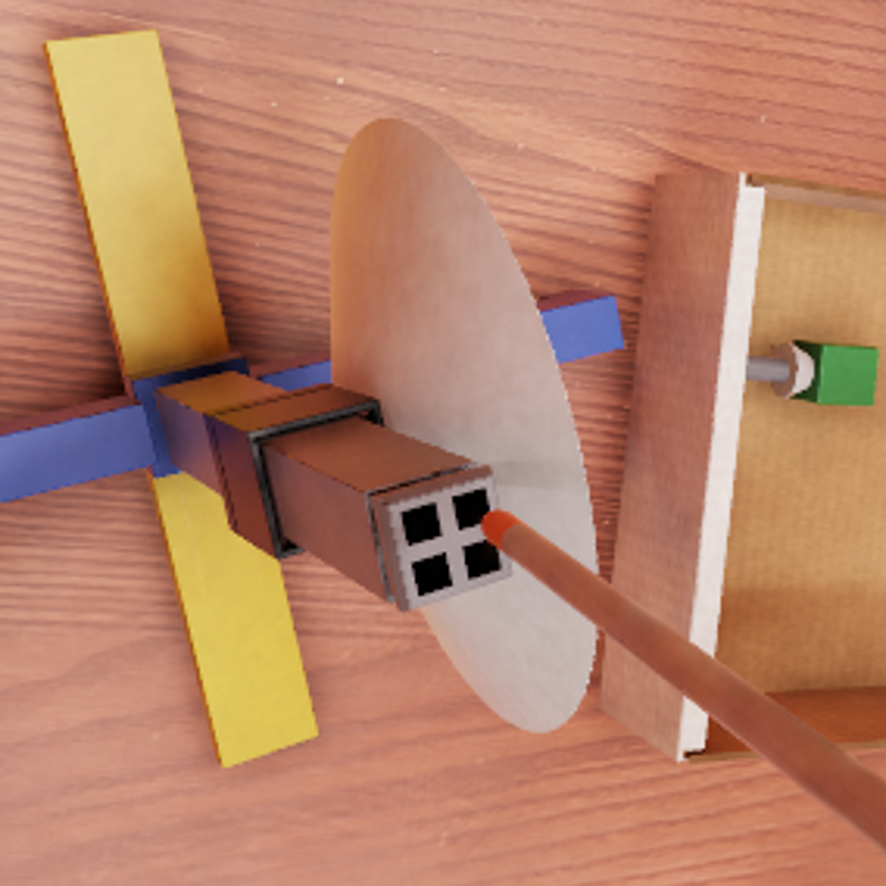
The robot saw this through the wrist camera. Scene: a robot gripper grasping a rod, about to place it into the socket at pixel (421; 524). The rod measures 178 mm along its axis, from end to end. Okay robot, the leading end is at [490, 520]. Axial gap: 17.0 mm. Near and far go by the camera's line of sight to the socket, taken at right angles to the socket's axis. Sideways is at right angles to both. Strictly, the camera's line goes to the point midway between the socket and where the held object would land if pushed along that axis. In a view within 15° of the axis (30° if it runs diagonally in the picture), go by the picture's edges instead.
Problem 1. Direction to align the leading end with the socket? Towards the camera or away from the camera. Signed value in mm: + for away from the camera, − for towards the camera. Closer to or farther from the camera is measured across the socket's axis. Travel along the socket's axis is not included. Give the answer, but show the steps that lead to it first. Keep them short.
Leading end at [490, 520], socket at [421, 524]
Gap along the axis ≈ 17.0 mm
Pushed straight in, it lands at [455, 501]
Its miss has a component of 17.3 px away from the camera
Scale that way ≈ 5.73 px/mm
Offset = 17.3 / 5.73 = 3.0 mm
Answer: -3.0

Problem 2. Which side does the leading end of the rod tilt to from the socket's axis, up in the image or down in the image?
Up

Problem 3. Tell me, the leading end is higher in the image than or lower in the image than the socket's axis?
Higher

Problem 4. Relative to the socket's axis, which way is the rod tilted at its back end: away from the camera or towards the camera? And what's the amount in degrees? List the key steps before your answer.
If it were straight, the rod would be seen about 22° from end-on
It's seen about 21° from end-on
Its back end leans 22 - 21 = 1° towards the camera, so its leading end points away from the camera
Answer: 1 degree towards

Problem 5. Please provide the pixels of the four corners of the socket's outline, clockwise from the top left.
[399, 511], [435, 501], [442, 536], [407, 546]

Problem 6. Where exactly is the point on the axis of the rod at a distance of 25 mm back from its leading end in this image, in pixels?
[541, 558]

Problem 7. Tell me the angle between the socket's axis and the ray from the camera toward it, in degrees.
21
